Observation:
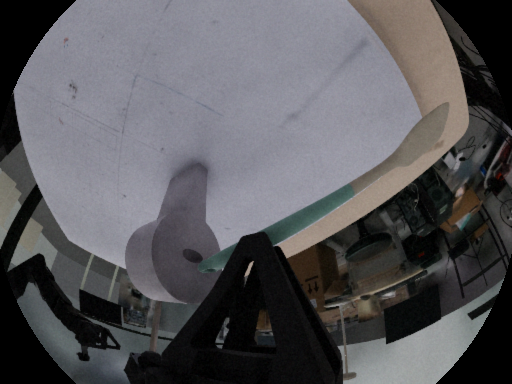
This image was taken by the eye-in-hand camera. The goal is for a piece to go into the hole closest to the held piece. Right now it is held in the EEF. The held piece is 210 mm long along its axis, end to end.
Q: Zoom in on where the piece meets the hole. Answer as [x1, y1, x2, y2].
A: [140, 210, 240, 310]
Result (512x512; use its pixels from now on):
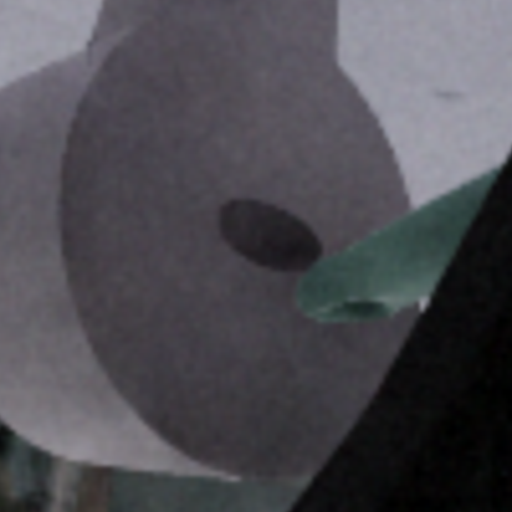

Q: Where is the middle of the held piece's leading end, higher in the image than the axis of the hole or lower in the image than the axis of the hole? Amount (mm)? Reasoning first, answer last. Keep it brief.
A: Leading end at [308, 308], hole at [272, 236]
Gap along the axis ≈ 7.1 mm
Pushed straight in, it lands at [272, 312]
Its miss has a component of 75.4 px down in the image
Scale that way ≈ 7.16 px/mm
Offset = 75.4 / 7.16 = 10.5 mm
So: 10.5 mm lower

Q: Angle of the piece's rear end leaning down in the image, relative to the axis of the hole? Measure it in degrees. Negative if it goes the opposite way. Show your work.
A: Leading end at [308, 308]
10 mm back along its center line: [364, 284]
If it were straight, that would be at [363, 301]
The difference has a component of 16.9 px up in the image
At about 7.79 px/mm, that's 16.9 / 7.79 = 2.2 mm
Its rear end leans asin(2.2 / 10) = 13° that way, so its leading end points down in the image
So: -13

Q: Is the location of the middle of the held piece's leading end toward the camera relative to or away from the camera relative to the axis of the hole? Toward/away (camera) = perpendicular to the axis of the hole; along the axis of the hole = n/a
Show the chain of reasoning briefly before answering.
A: Leading end at [308, 308], hole at [272, 236]
Gap along the axis ≈ 7.1 mm
Pushed straight in, it lands at [272, 312]
Its miss has a component of 14.7 px toward the camera
Scale that way ≈ 5.13 px/mm
Offset = 14.7 / 5.13 = 2.9 mm
So: Toward
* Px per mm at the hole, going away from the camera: 5.0
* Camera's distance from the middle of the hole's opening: 13.5 cm
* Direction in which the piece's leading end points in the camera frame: [-0.85, 0.50, 0.18]
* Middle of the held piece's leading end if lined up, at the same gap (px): [307, 230]
